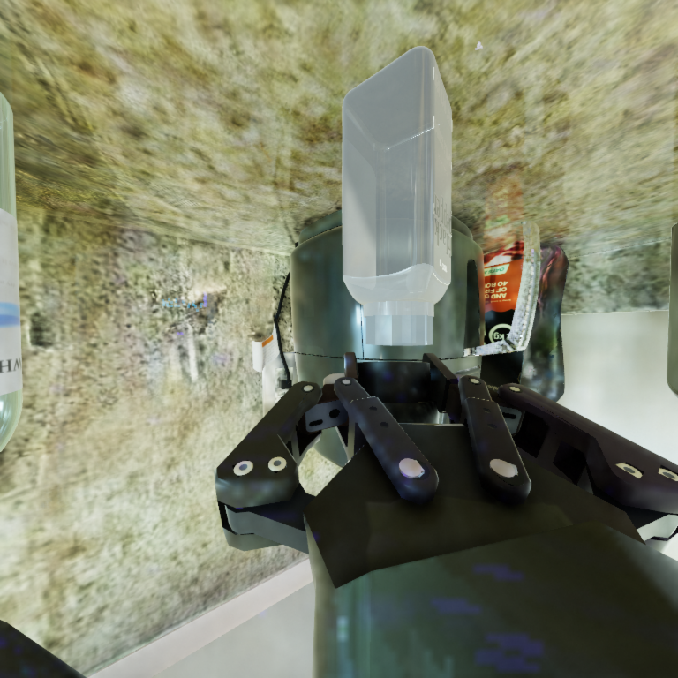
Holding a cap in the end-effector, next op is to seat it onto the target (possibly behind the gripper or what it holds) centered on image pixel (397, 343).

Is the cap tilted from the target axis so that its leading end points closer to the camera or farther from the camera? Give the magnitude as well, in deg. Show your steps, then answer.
Leading end at [390, 362]
30 mm back along its center line: [392, 411]
If it were straight, that would be at [390, 409]
The difference has a component of 2.5 px closer to the camera
At about 0.49 px/mm, that's 2.5 / 0.49 = 5.1 mm
Its tail end leans asin(5.1 / 30) = 10° that way, so its leading end points farther from the camera
Answer: 10° farther

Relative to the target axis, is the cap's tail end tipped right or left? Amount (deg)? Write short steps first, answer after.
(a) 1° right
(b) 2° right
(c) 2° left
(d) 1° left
Leading end at [390, 362]
30 mm back along its center line: [392, 411]
If it were straight, that would be at [390, 409]
The difference has a component of 1.8 px right
At about 1.63 px/mm, that's 1.8 / 1.63 = 1.1 mm
Its tail end leans asin(1.1 / 30) = 2° that way, so its leading end points left
Answer: b

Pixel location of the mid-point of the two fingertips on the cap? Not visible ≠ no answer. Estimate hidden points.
[388, 364]

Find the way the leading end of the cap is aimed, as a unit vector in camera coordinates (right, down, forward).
[0.00, -0.99, 0.15]

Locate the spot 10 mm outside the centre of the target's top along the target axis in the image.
[397, 359]

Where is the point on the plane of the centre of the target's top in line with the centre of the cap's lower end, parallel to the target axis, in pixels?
[390, 343]

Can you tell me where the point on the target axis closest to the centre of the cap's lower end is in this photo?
[397, 363]
